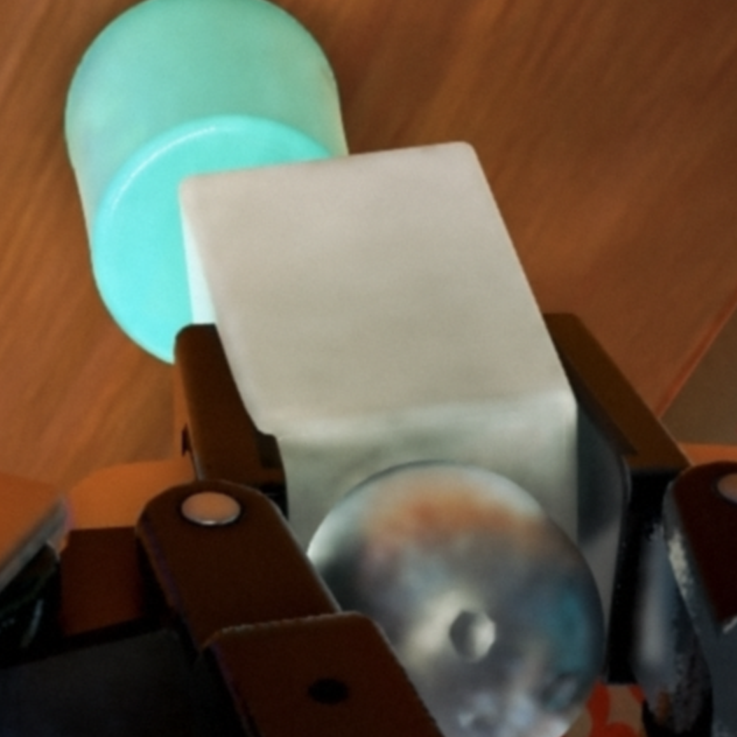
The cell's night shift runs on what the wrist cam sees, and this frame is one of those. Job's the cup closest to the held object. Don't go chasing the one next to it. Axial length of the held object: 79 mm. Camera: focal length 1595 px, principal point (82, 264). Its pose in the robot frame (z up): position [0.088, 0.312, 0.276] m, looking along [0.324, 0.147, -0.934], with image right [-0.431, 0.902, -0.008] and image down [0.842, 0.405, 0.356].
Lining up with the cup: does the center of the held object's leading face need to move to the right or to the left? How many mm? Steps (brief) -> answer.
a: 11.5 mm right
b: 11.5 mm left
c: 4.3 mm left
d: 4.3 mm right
Leading end at (333, 287), cup at (230, 252)
Gap along the axis ≈ 25.5 mm
Pushed straight on, it lands at (307, 219)
Its miss has a component of 83.1 px to the right
Scale that way ≈ 7.23 px/mm
Offset = 83.1 / 7.23 = 11.5 mm
Final answer: b

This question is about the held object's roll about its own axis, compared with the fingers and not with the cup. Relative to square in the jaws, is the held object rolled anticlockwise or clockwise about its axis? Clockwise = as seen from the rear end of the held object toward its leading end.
Anticlockwise

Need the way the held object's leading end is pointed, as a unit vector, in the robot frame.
[-0.05, -0.04, -1.00]

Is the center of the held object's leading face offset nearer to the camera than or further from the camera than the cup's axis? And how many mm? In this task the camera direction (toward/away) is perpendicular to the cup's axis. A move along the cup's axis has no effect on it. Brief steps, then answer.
Leading end at (333, 287), cup at (230, 252)
Gap along the axis ≈ 25.5 mm
Pushed straight on, it lands at (307, 219)
Its miss has a component of 9.9 px nearer to the camera
Scale that way ≈ 6.71 px/mm
Offset = 9.9 / 6.71 = 1.5 mm
Final answer: Nearer, 1.5 mm

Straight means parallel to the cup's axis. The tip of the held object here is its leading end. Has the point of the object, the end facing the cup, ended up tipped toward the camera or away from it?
Toward the camera

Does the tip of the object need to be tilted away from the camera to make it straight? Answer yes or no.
yes

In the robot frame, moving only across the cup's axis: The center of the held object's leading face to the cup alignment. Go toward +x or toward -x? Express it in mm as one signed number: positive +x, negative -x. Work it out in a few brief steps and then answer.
Move to the right ≈ -11.5 mm, along [-0.69, 0.73, 0.00]
Move further from the camera ≈ 1.5 mm, along [0.73, 0.69, 0.00]
x: -11.5 × -0.69 + 1.5 × 0.73 = 9.0 mm
Final answer: 9.0

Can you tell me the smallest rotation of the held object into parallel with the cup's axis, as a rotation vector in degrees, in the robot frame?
[2, -3, 0]

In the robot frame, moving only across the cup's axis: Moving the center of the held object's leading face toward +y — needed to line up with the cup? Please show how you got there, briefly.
Move to the right ≈ -11.5 mm, along [-0.69, 0.73, 0.00]
Move further from the camera ≈ 1.5 mm, along [0.73, 0.69, 0.00]
y: -11.5 × 0.73 + 1.5 × 0.69 = -7.4 mm
Final answer: No

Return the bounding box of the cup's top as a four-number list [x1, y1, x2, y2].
[95, 121, 366, 376]

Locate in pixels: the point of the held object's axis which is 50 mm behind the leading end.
(410, 512)

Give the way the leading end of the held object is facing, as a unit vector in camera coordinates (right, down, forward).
[0.00, -0.41, 0.91]

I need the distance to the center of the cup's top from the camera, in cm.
22.4 cm

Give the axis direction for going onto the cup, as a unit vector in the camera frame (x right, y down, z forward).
[0.01, -0.36, 0.93]

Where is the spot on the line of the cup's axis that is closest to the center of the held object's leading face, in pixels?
(246, 324)
